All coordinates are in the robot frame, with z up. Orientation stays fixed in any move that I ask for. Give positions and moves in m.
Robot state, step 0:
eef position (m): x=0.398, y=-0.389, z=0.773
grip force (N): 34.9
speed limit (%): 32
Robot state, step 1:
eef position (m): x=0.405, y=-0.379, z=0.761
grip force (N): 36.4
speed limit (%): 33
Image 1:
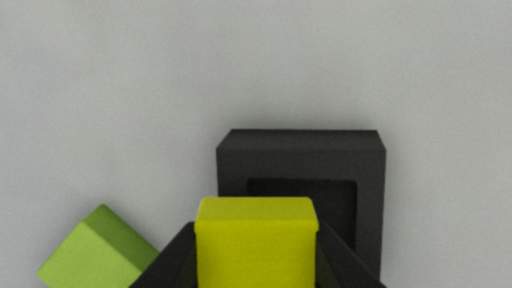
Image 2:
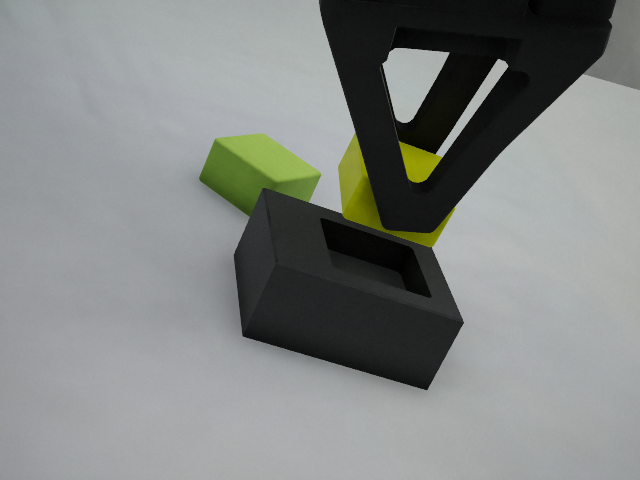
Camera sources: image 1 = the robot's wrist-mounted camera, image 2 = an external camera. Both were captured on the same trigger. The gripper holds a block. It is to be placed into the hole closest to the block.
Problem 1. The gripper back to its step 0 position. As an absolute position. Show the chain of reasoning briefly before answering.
Now at x=0.405, y=-0.379, z=0.761
Move by x=-0.007, y=-0.010, z=0.012
x: 0.405 - 0.007 = 0.398
y: -0.379 - 0.010 = -0.389
z: 0.761 + 0.012 = 0.773
=> x=0.398, y=-0.389, z=0.773

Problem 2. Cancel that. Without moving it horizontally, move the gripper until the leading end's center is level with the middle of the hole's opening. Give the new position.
x=0.405, y=-0.379, z=0.750

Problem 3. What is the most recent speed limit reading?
33%

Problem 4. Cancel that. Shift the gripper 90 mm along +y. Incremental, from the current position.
x=0.000, y=0.090, z=0.000
